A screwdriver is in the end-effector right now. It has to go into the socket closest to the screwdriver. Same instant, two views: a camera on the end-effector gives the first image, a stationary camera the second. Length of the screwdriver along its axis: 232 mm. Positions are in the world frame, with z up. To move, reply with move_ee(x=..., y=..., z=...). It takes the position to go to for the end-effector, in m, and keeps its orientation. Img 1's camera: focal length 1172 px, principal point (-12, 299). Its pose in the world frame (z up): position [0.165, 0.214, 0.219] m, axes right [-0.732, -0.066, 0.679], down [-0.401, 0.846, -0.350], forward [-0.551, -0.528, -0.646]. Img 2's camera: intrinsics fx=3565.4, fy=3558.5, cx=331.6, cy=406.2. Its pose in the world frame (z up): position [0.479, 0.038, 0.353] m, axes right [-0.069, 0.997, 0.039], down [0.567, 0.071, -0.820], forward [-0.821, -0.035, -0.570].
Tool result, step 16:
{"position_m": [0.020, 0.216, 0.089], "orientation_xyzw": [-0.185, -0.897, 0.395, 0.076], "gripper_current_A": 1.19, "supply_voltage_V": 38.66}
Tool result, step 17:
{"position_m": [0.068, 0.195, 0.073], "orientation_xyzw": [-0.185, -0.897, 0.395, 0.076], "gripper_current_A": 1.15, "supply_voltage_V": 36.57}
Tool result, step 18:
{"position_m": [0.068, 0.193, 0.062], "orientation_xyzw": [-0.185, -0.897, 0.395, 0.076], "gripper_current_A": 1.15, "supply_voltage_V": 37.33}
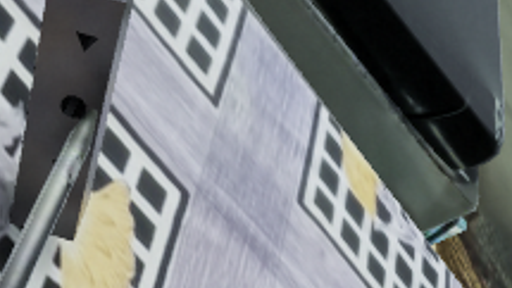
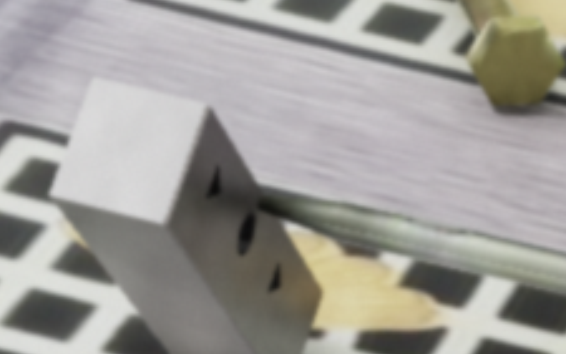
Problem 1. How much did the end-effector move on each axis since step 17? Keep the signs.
[0.000, -0.002, -0.011]
